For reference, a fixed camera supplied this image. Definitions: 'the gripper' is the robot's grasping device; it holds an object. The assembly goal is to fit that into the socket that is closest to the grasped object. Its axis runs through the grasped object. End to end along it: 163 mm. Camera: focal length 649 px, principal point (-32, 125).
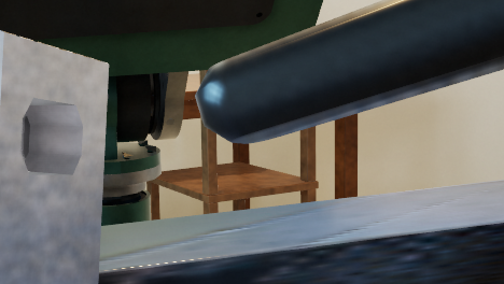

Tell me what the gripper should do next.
Tilt the object's back end 19.5 degrees down in the image, pivoting on its leading end. Move the object 0.0043 m down in the image and 0.0035 m towards the camera. Then push it straight in.

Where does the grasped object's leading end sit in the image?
(209, 114)

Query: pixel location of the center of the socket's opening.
(54, 138)

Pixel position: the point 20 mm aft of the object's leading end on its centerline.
(359, 63)

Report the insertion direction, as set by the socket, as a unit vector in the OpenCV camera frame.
[-0.78, -0.02, 0.62]

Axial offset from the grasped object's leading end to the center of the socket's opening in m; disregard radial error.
0.0242 m

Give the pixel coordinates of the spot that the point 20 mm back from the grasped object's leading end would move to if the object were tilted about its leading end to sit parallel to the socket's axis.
(368, 116)

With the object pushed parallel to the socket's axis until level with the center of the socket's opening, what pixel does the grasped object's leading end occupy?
(65, 112)

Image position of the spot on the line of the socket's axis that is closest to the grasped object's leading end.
(200, 144)
